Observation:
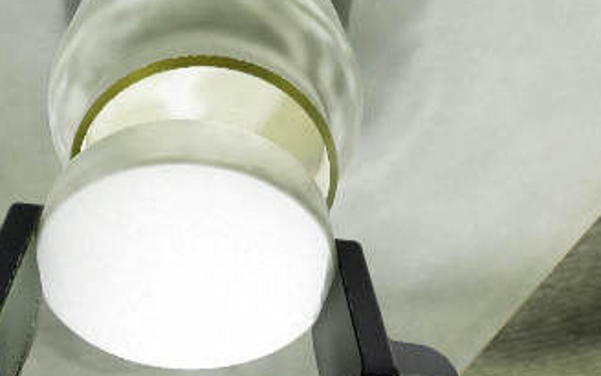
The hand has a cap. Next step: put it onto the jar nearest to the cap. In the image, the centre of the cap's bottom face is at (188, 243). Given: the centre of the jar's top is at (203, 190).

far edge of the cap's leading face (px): (185, 330)
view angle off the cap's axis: 43°
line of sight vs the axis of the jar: 34°
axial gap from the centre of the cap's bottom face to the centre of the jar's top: 5.6 mm
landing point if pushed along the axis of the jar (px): (189, 228)

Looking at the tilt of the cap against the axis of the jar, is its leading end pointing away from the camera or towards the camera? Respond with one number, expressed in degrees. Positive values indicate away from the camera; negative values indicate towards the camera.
-4

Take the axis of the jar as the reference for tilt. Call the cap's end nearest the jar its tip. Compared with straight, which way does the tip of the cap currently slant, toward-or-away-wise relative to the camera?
Toward the camera

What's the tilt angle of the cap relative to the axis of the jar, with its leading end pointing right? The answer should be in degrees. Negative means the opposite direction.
0

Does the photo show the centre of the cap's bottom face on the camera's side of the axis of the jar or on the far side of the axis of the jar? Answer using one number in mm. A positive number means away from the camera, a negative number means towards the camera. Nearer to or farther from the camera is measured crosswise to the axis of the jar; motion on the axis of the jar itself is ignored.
10.9

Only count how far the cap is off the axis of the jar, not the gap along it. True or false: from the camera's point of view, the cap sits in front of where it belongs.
False
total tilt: 4°
